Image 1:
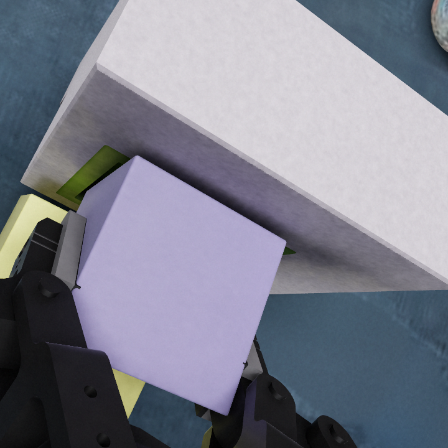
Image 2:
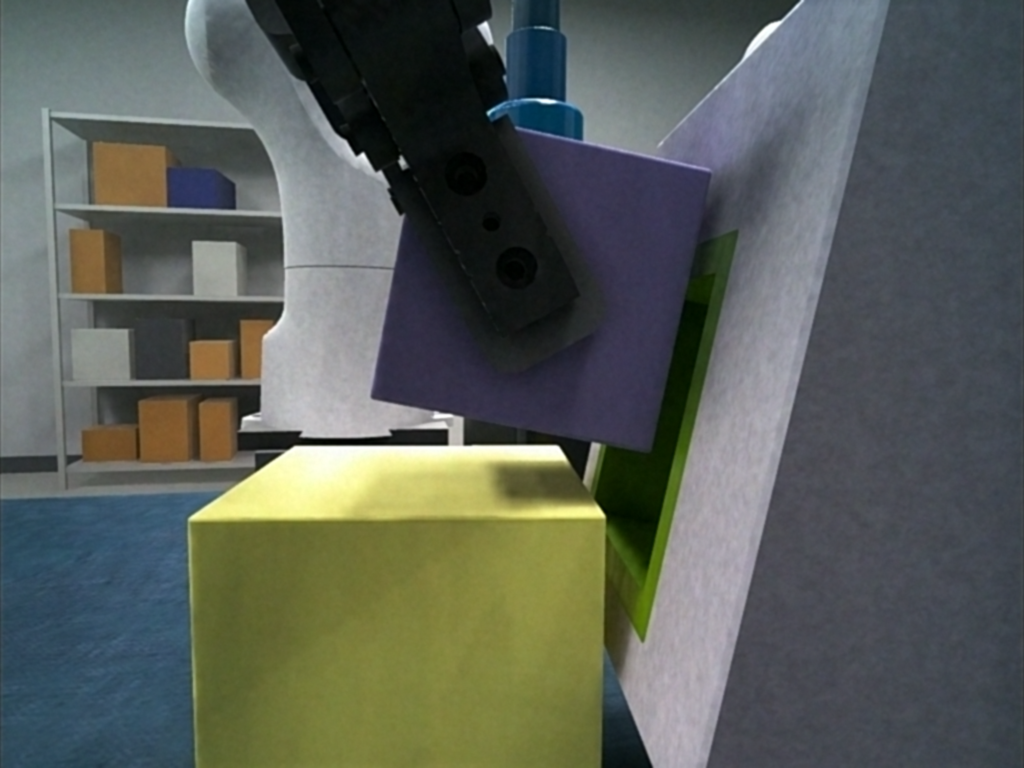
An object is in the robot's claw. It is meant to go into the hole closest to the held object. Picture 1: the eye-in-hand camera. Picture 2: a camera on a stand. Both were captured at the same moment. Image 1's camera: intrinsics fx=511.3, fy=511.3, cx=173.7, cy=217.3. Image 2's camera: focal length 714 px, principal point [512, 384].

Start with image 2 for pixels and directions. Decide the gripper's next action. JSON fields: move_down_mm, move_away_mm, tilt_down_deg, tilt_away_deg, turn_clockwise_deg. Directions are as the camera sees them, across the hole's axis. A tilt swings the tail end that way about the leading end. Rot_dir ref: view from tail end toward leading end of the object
{"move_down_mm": 20.4, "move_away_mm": -2.6, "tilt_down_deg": -1, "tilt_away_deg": 0, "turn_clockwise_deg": 0}
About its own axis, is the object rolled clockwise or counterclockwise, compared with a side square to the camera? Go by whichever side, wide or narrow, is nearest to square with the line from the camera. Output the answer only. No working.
counterclockwise
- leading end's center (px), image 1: [178, 213]
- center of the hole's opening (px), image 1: [162, 219]
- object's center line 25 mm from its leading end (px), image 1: [147, 286]
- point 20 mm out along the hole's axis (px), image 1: [141, 271]
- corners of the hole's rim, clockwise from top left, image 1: [74, 197], [118, 161], [269, 246], [193, 259]
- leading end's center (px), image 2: [648, 315]
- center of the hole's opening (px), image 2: [641, 415]
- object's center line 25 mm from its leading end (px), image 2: [530, 291]
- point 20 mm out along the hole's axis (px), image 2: [547, 395]
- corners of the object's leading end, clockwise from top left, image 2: [646, 214], [713, 169], [651, 454], [603, 417]
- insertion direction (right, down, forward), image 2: [0.98, 0.20, 0.06]
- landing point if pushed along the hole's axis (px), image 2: [660, 318]
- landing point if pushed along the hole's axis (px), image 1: [181, 206]
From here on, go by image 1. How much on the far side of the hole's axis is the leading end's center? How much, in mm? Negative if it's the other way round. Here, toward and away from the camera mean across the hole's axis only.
-20
